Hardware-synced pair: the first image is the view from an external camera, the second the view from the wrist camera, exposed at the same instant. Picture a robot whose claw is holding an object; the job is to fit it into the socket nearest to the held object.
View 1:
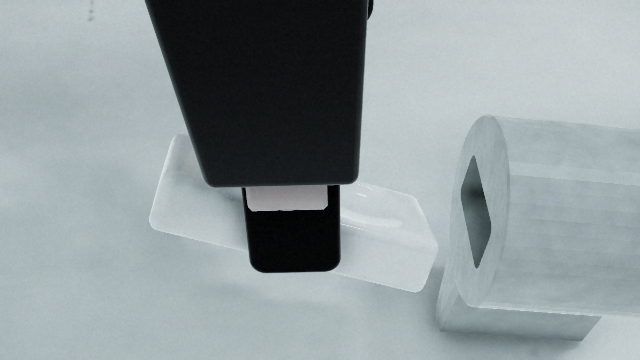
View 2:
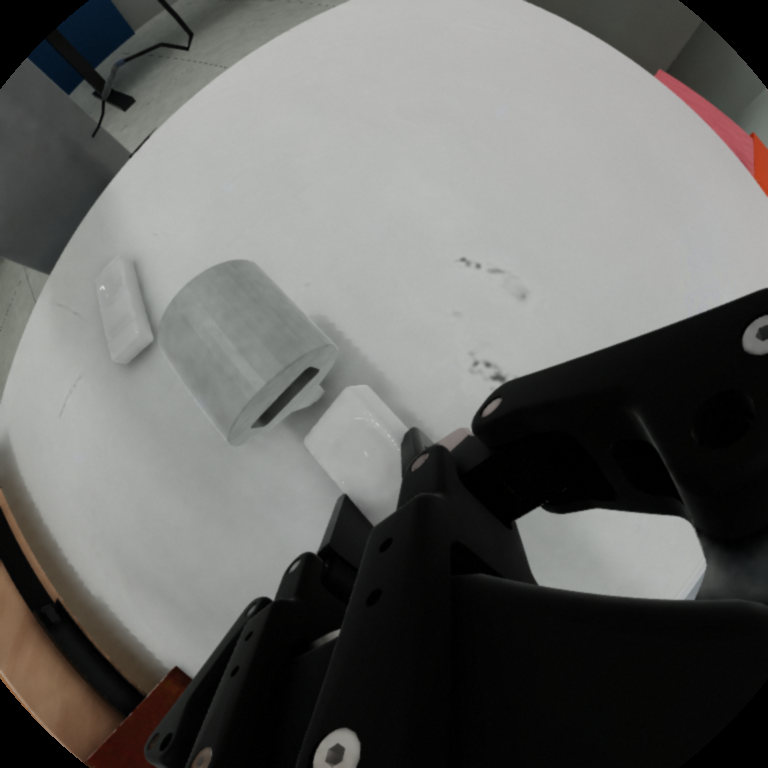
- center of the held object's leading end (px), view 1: [420, 243]
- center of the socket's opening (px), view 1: [474, 209]
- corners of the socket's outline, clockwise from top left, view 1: [473, 150], [493, 230], [476, 273], [459, 192]
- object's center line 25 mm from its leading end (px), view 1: [333, 221]
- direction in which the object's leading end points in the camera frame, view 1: [0.94, 0.26, 0.21]
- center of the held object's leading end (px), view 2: [332, 411]
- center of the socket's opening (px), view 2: [285, 398]
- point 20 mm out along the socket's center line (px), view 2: [323, 439]
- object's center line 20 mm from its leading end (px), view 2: [367, 452]
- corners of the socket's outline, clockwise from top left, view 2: [309, 365], [321, 370], [266, 426], [247, 429]
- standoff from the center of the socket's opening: 14 mm
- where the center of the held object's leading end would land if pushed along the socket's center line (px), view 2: [306, 383]
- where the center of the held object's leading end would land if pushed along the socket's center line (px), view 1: [473, 248]
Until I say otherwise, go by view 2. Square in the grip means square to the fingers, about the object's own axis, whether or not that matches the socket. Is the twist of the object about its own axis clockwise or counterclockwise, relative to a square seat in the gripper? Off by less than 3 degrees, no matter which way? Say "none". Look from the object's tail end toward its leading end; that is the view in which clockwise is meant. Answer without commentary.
counterclockwise
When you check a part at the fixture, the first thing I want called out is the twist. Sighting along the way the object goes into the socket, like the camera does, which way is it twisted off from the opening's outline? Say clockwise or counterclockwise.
counterclockwise
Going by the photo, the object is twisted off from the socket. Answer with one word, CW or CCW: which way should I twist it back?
CW
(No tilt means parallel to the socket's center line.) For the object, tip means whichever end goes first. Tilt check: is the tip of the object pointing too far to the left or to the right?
right
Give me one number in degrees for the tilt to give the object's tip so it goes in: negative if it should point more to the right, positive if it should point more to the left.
+3°
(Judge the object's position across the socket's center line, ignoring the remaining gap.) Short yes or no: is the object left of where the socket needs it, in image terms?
No
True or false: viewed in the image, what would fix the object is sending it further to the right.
False
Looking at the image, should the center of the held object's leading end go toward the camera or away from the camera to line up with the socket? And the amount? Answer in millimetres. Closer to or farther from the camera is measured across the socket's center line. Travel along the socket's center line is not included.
5 mm toward
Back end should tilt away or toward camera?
away
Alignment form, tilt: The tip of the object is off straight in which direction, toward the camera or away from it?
The tip is off straight by 12° away from the camera.
